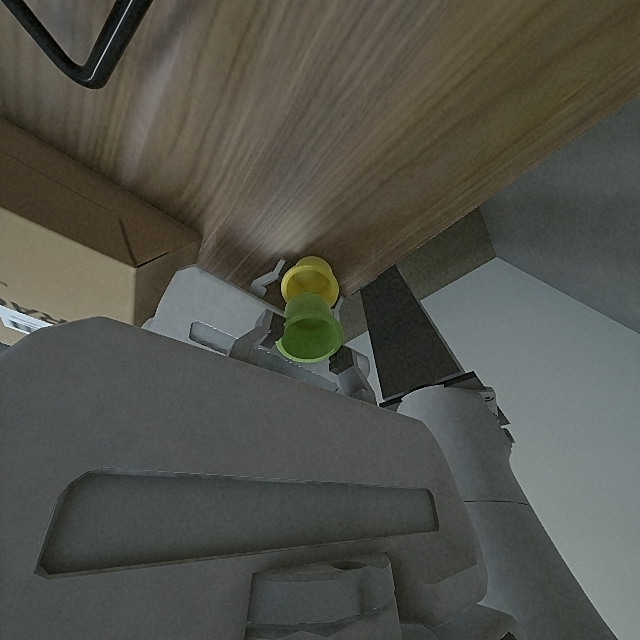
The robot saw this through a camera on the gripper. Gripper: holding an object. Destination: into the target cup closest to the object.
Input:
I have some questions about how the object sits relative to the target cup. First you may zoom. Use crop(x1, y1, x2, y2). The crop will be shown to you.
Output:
crop(240, 250, 360, 370)
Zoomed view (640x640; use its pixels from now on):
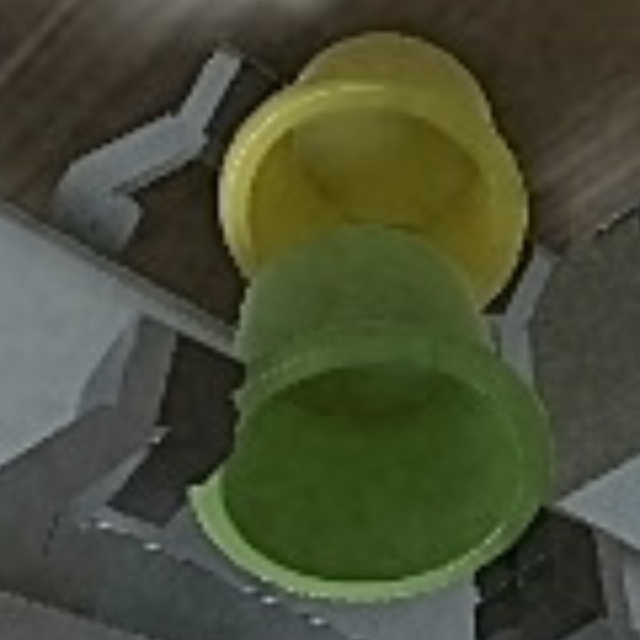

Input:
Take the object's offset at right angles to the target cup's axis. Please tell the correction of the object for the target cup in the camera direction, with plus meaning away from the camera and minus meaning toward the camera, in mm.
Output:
-7 mm

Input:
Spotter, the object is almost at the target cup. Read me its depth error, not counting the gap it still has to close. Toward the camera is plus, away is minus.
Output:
-7 mm
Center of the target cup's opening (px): (371,224)
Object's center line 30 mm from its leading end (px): (371,448)
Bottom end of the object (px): (360,327)

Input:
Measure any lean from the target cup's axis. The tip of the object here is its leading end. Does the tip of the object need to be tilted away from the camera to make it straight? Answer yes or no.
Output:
no

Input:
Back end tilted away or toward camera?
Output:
toward
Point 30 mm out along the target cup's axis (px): (352,323)
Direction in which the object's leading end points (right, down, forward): [-0.10, -0.61, 0.78]
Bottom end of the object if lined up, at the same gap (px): (358,291)
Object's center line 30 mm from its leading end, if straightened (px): (338,451)
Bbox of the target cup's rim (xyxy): [246, 106, 495, 325]
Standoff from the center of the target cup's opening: 21 mm
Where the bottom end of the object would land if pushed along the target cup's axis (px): (372,258)
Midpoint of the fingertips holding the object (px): (372,451)
